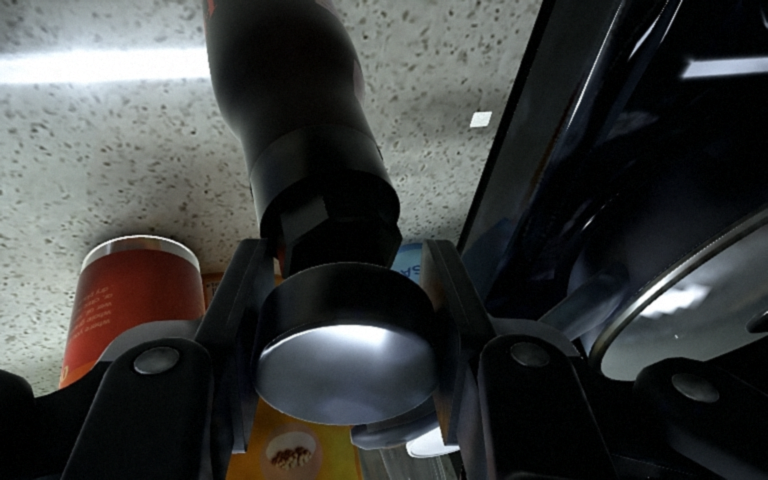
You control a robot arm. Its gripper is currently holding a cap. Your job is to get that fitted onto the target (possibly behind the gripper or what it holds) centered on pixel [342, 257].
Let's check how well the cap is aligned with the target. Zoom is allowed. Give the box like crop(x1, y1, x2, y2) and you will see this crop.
crop(130, 110, 430, 410)
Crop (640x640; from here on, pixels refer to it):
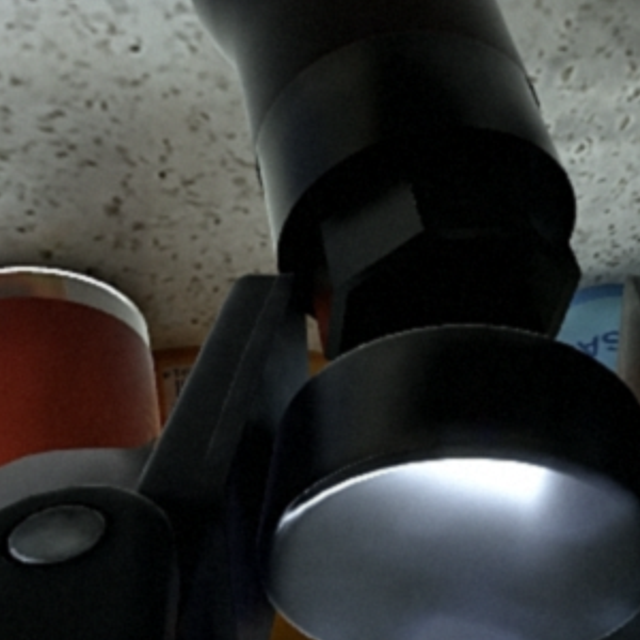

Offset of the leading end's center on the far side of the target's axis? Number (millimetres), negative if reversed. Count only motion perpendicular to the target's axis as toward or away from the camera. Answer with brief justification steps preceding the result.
Leading end at [465, 451], target at [453, 315]
Gap along the axis ≈ 17.1 mm
Pushed straight on, it lands at [424, 304]
Its miss has a component of 18.7 px closer to the camera
Scale that way ≈ 6.1 px/mm
Offset = 18.7 / 6.1 = 3.1 mm
=> -3.1

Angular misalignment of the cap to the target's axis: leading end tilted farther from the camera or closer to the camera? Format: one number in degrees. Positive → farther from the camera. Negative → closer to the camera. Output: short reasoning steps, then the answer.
If it were straight, the cap would be seen about 61° from end-on
It's seen about 51° from end-on
Its back end leans 61 - 51 = 10° closer to the camera, so its leading end points farther from the camera
=> 10

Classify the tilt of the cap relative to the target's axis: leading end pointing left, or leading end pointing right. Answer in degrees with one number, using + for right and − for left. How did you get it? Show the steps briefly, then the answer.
Leading end at [465, 451]
10 mm back along its center line: [465, 550]
If it were straight, that would be at [495, 555]
The difference has a component of 26.0 px left
At about 12.45 px/mm, that's 26.0 / 12.45 = 2.1 mm
Its back end leans asin(2.1 / 10) = 12° that way, so its leading end points right
=> 12

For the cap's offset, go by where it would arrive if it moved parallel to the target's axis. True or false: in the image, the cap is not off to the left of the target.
False

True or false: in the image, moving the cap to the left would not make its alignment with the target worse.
False
